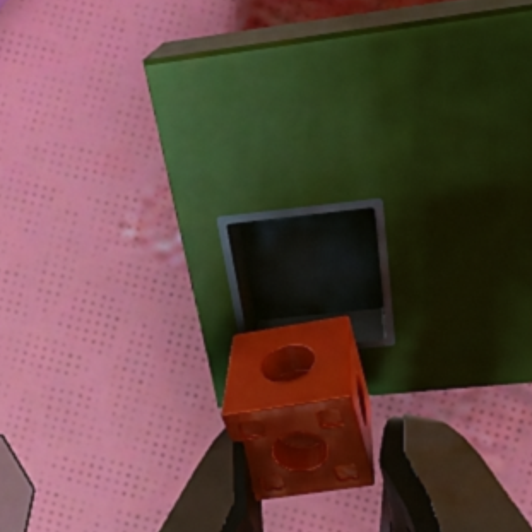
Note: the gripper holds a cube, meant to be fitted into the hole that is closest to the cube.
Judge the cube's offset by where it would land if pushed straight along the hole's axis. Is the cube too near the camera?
No
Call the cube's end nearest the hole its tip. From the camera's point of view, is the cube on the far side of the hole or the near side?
The far side
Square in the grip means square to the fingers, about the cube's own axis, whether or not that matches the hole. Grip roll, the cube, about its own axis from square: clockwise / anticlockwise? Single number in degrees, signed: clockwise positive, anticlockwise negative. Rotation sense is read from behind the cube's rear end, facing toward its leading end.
-9
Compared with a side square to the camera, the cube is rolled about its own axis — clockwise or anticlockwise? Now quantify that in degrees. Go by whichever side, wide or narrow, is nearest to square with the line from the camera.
anticlockwise, 15°
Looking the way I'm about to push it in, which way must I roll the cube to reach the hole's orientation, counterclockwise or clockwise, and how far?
Clockwise, 6°.
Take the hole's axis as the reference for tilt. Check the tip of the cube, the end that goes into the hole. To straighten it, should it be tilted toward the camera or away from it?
Away from it
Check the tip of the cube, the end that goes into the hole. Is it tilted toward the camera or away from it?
Toward the camera
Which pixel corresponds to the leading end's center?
(303, 368)
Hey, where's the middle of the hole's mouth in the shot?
(308, 283)
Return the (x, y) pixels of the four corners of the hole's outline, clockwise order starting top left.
(225, 224), (374, 207), (386, 339), (249, 351)
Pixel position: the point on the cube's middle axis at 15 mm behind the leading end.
(301, 430)
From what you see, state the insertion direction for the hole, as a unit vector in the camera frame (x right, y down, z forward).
[0.07, -0.48, 0.87]
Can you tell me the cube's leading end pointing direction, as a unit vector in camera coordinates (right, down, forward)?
[0.05, -0.62, 0.78]
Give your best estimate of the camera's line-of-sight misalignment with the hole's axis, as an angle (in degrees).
25°
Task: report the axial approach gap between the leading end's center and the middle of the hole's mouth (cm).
0.37 cm
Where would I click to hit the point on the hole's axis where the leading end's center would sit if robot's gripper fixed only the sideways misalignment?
(307, 293)
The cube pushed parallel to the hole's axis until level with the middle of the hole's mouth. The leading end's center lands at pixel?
(304, 357)
